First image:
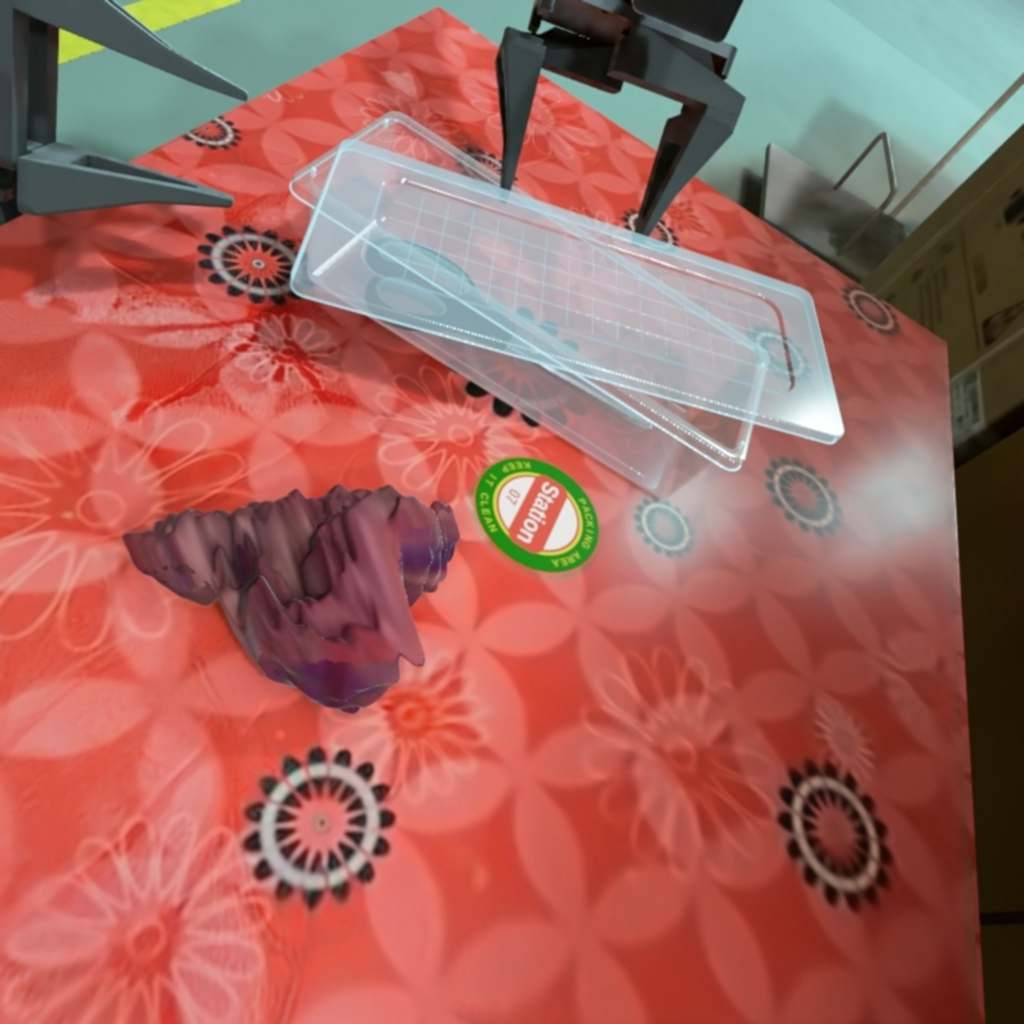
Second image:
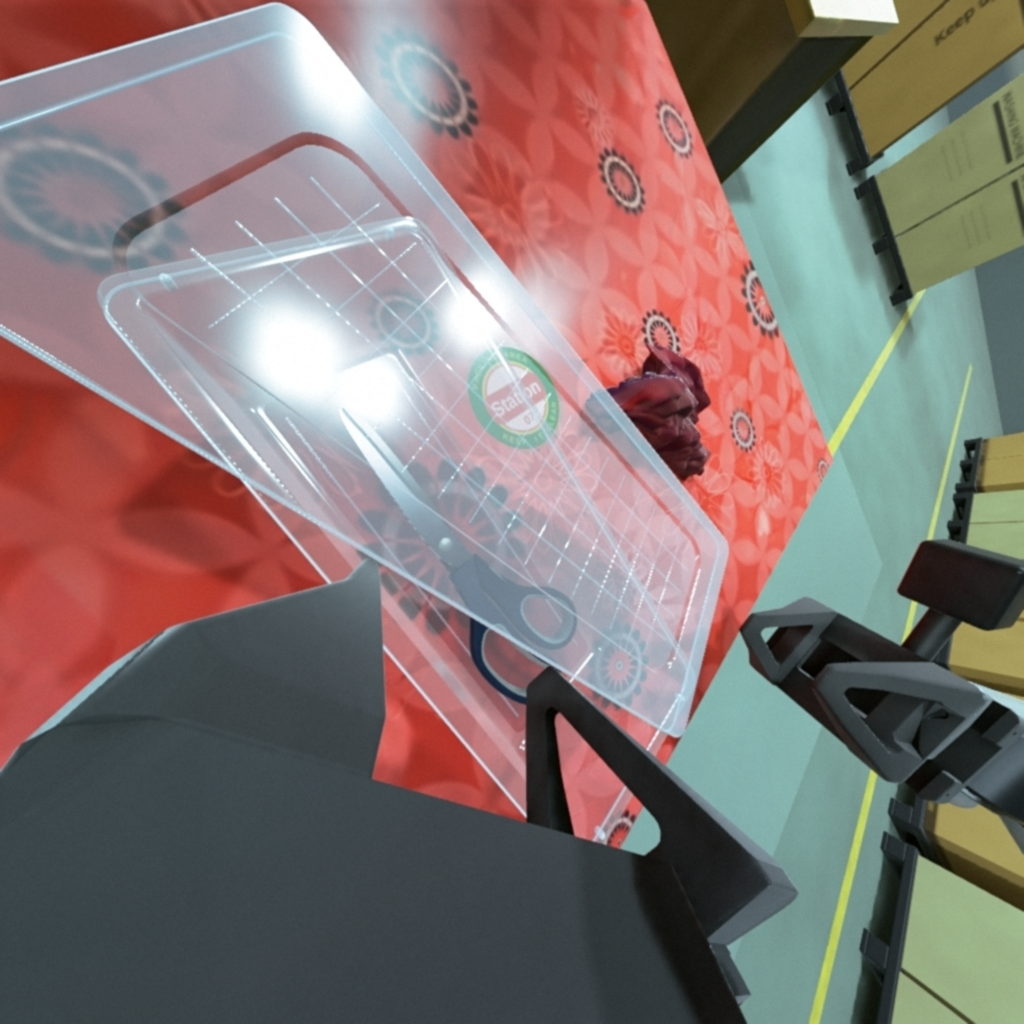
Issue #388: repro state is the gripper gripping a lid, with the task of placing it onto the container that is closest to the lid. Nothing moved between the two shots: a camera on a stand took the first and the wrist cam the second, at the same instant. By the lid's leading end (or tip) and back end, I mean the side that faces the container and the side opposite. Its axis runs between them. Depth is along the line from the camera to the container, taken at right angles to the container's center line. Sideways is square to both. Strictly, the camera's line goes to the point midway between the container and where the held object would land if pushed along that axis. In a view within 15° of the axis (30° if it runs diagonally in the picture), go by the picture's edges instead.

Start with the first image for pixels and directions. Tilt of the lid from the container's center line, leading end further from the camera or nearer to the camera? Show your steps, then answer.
If it were straight, the lid would be seen about 57° from end-on
It's seen about 54° from end-on
Its back end leans 57 - 54 = 3° nearer to the camera, so its leading end points further from the camera
=> further
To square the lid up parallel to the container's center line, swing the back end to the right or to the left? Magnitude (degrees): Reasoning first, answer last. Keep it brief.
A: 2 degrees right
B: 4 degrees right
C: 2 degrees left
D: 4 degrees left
Leading end at (589, 296)
10 mm back along its center line: (596, 281)
If it were straight, that would be at (598, 281)
The difference has a component of 1.3 px to the left
At about 1.92 px/mm, that's 1.3 / 1.92 = 0.7 mm
Its back end leans asin(0.7 / 10) = 4° that way, so its leading end points to the right
=> B
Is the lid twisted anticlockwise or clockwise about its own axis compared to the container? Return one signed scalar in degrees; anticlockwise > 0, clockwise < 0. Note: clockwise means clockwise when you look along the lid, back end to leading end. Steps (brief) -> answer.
Across its leading end, its midline runs from (316, 212) to (820, 367)
Matched to the container, that would run from (353, 162) to (822, 428)
So it's rolled about 20° anticlockwise
=> 20
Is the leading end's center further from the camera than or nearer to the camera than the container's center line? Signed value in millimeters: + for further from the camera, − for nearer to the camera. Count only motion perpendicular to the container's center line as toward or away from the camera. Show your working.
The first image: leading end at (589, 296), container at (557, 275)
The second image: leading end at (531, 476), container at (503, 553)
Let g be the gap along the axis, d the offset away from the first image's camera, and s the offset to the right in the first image
s ≈ 20.9 mm
In the first image it looks -0.9 mm out along the axis: 0.84 g + 0.54 d - 0.02 s = -0.9
In the second image it looks 10.0 mm out along the axis: 0.43 g - 0.67 d - 0.61 s = 10.0
Solving: g = 15.0 mm, d = -24.3 mm
=> -24.3
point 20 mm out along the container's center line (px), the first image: (572, 246)
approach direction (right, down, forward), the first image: [-0.37, 0.51, 0.78]
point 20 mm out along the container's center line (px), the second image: (526, 554)
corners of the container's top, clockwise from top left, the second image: (73, 279), (420, 210), (700, 679), (583, 884)
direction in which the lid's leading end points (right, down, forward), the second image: [-0.53, 0.08, 0.84]
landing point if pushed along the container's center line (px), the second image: (514, 482)
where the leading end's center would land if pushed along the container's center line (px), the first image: (576, 316)
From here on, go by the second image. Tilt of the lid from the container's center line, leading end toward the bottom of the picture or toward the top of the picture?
up
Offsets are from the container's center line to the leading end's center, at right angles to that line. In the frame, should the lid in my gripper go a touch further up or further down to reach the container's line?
down
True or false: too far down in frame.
False
